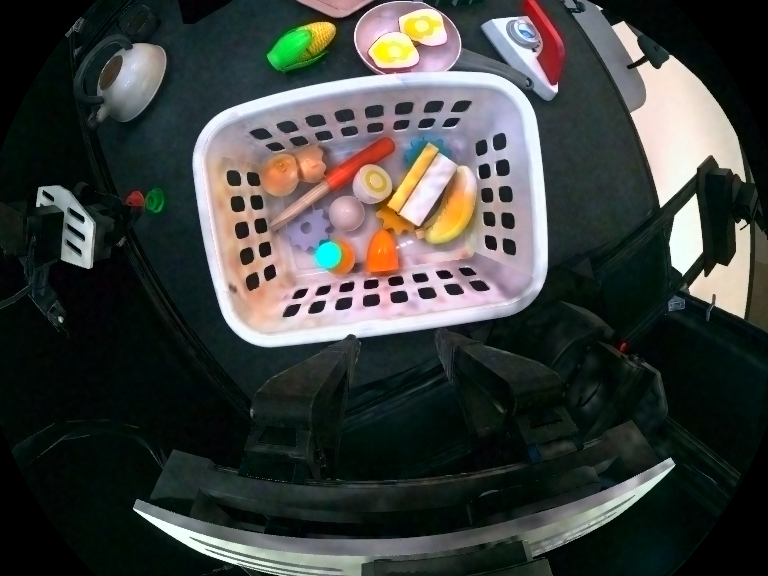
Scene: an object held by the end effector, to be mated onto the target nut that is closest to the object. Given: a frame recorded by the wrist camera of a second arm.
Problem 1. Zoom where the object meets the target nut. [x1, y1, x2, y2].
[100, 160, 200, 260]
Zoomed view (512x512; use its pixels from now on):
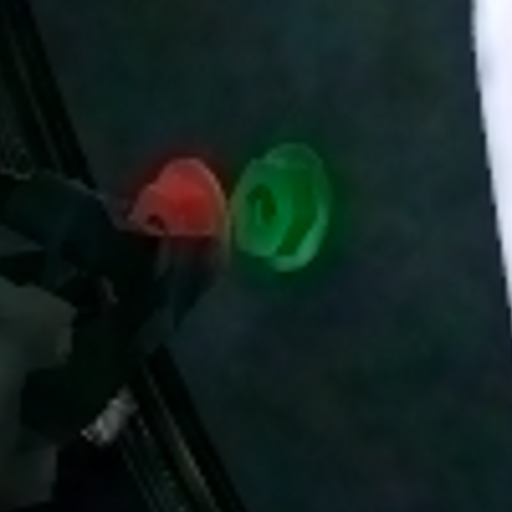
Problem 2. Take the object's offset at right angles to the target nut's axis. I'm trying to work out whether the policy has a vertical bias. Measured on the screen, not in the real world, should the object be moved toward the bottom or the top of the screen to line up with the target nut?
Top
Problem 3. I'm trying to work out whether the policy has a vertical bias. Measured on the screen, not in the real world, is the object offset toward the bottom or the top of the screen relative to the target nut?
Bottom
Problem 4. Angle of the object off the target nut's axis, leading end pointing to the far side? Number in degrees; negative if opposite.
-5
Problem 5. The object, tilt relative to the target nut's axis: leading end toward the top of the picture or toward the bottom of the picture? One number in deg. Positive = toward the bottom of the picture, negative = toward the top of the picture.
-12
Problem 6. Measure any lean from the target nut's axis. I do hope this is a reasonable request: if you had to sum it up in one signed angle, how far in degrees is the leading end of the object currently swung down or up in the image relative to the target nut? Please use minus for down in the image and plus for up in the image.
+12°
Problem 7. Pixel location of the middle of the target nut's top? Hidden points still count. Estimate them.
(259, 209)
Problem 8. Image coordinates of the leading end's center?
(194, 225)
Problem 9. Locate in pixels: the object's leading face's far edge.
(157, 227)
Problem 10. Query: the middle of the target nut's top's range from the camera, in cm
42.2 cm
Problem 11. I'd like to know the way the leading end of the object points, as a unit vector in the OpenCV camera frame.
[0.08, -0.46, 0.88]
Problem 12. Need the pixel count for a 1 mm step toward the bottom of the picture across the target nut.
3.8
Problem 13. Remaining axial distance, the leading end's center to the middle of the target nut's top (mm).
26.5 mm
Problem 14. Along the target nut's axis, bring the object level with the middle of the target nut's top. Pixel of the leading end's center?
(262, 219)
